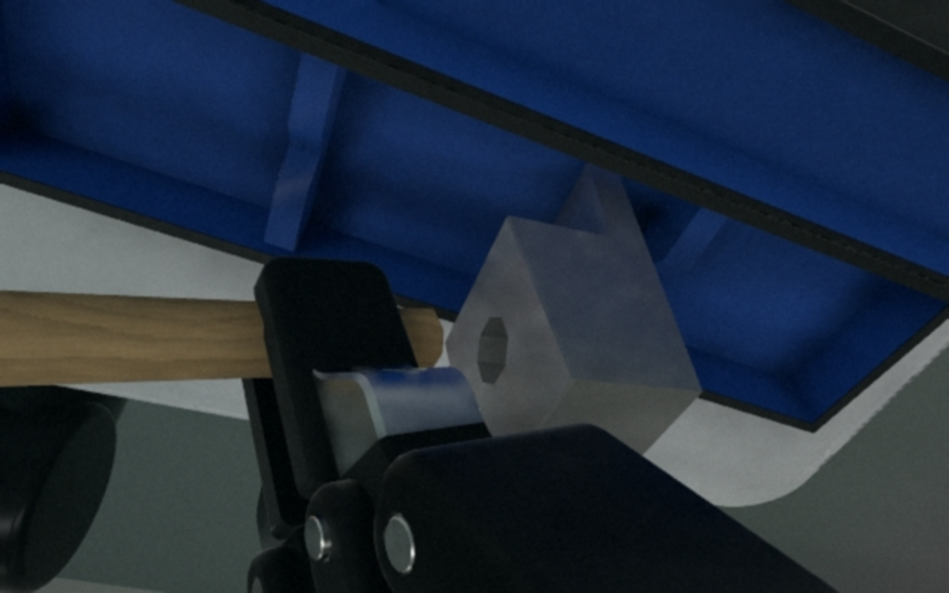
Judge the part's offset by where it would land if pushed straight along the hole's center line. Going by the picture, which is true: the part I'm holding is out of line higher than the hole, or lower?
higher
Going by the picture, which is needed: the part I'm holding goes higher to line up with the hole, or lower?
lower
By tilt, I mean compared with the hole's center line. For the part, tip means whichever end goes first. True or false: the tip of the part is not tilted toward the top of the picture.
False
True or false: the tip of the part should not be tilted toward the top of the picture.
True
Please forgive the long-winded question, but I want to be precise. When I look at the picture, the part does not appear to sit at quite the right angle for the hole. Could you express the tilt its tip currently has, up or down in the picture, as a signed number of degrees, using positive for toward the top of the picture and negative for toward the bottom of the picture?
+5°
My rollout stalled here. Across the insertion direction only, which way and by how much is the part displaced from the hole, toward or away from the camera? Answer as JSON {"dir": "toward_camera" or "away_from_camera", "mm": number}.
{"dir": "away_from_camera", "mm": 3.1}
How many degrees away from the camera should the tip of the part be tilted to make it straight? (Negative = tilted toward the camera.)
-14°
